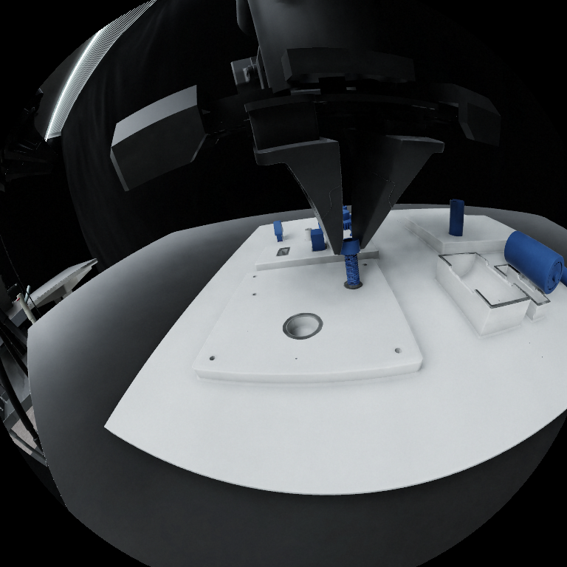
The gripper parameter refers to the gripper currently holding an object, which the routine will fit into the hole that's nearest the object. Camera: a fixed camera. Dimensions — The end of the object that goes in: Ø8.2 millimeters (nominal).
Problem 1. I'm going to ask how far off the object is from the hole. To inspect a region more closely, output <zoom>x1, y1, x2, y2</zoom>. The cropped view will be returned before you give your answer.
<zoom>300, 210, 400, 310</zoom>
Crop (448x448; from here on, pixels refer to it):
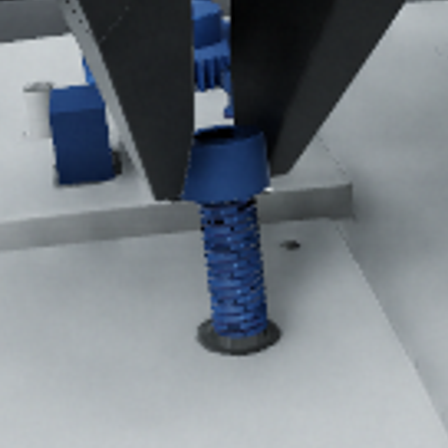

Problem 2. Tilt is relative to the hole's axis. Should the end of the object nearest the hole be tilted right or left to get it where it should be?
left

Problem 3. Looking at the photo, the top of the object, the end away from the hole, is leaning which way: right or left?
left

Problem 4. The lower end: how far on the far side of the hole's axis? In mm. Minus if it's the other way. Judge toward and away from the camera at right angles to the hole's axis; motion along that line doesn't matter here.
-4.6

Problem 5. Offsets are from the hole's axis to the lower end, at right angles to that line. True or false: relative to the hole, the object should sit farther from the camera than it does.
True

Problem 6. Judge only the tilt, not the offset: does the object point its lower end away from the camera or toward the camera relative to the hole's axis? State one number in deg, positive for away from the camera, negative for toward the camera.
-6.8

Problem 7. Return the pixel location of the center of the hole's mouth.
(237, 333)

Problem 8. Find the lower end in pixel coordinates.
(240, 326)

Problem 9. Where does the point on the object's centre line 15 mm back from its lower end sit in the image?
(228, 227)

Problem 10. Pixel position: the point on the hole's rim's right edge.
(267, 332)

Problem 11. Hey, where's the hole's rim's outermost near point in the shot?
(238, 349)

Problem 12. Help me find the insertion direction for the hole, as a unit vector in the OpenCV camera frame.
[0.19, 0.86, 0.47]

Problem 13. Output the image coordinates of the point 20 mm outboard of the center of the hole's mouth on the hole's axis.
(231, 210)

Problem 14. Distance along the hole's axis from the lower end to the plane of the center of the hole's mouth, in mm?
3.8 mm

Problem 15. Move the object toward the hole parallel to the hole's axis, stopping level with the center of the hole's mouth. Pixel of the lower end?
(241, 349)

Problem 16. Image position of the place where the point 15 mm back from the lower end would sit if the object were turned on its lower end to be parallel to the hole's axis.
(236, 231)

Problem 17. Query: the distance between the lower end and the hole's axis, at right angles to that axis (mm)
4.6
